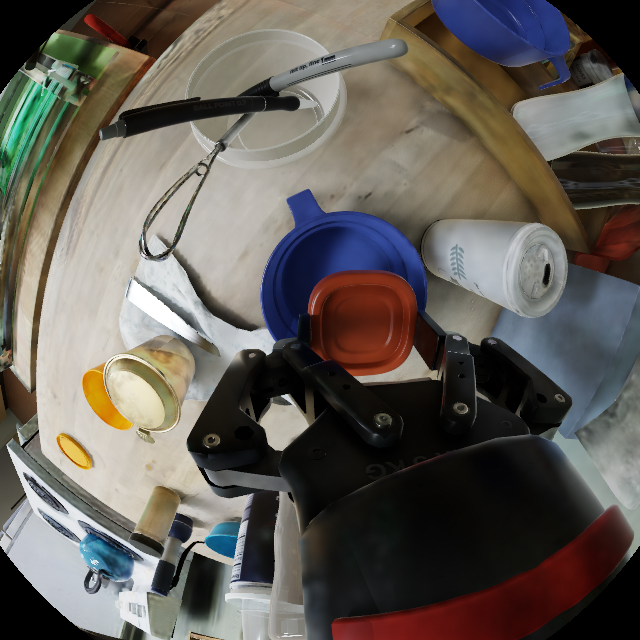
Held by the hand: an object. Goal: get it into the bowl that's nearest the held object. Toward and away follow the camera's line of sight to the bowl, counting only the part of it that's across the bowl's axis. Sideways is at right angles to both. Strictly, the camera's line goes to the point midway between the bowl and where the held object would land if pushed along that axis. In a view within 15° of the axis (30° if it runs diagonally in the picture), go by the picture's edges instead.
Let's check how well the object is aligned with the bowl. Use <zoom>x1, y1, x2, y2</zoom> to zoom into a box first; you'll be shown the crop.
<zoom>200, 180, 530, 510</zoom>
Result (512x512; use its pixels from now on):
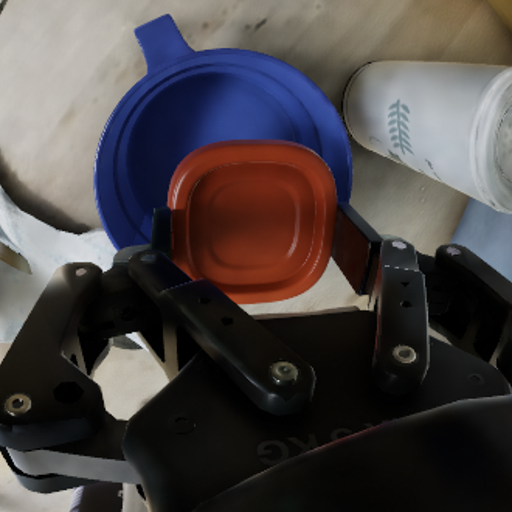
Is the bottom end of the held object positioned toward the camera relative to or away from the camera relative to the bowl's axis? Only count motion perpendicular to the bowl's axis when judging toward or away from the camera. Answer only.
Away
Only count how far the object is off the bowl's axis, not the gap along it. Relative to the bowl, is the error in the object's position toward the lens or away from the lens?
Away from the lens
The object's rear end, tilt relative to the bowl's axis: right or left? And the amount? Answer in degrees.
1 deg right
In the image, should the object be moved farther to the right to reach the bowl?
No
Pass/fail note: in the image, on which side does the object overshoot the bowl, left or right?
Right
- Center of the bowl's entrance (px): [228, 185]
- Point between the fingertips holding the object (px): [249, 220]
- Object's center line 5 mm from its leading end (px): [254, 227]
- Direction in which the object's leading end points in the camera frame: [-0.04, -0.33, 0.94]
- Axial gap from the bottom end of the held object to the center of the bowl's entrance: 2.0 mm
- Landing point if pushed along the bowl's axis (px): [251, 221]
